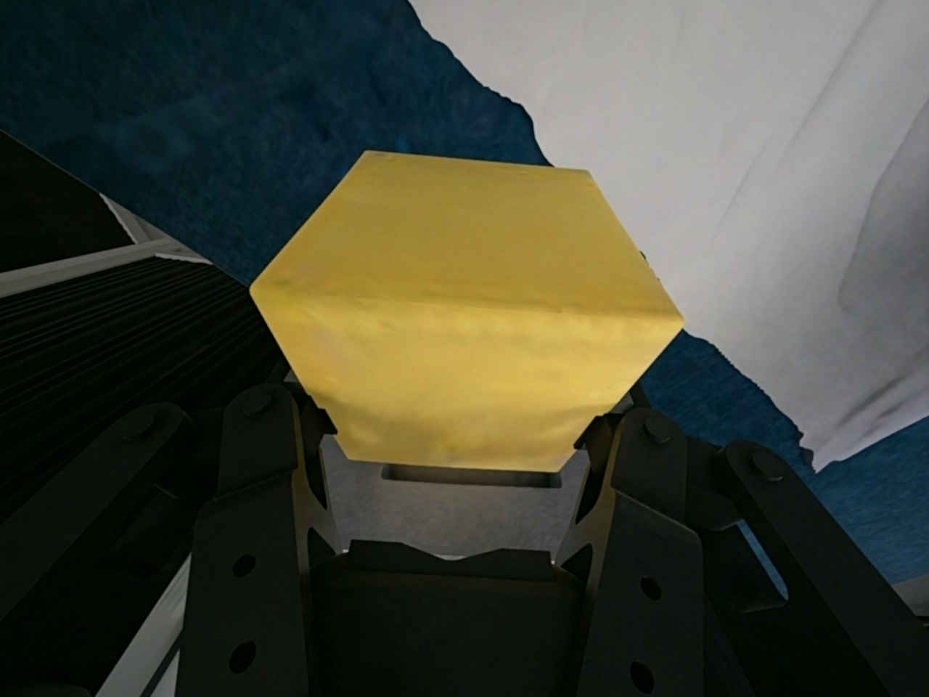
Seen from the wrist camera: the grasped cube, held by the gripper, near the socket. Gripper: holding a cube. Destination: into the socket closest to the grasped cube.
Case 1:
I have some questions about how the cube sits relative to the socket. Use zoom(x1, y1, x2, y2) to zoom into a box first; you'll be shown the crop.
zoom(60, 60, 630, 630)
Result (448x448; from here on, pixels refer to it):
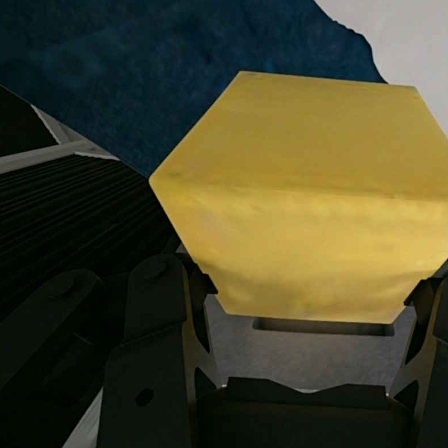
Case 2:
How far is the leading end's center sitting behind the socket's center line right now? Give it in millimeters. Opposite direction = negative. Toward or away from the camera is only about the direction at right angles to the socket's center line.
-4.5
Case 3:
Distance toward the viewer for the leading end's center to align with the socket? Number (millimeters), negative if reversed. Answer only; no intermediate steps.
-4.5
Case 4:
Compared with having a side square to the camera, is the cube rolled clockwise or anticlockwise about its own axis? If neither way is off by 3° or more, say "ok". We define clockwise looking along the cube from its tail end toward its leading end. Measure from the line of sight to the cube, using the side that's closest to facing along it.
ok
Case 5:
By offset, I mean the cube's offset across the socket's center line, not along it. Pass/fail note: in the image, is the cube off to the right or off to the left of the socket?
Off to the left
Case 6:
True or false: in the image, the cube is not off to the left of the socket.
False
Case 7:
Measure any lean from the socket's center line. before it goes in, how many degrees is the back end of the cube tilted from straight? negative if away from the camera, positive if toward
-8°
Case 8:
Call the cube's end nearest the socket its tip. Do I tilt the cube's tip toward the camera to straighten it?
No.
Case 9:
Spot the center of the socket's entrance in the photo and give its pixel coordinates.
[325, 267]
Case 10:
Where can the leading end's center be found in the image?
[313, 252]
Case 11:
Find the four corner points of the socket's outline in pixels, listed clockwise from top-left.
[273, 213], [381, 221], [395, 338], [251, 330]
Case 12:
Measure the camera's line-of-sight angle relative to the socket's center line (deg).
24°
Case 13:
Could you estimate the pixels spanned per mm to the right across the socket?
1.6
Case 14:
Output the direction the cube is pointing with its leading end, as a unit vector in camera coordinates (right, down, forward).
[-0.07, 0.66, 0.75]
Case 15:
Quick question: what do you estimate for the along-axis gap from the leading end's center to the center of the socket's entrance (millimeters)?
26.1 mm
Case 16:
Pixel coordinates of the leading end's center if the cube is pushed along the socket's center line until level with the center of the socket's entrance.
[312, 272]
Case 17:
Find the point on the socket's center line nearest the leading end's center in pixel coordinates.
[329, 247]
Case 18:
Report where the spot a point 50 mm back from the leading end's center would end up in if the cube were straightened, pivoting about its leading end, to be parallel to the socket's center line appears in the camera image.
[318, 186]
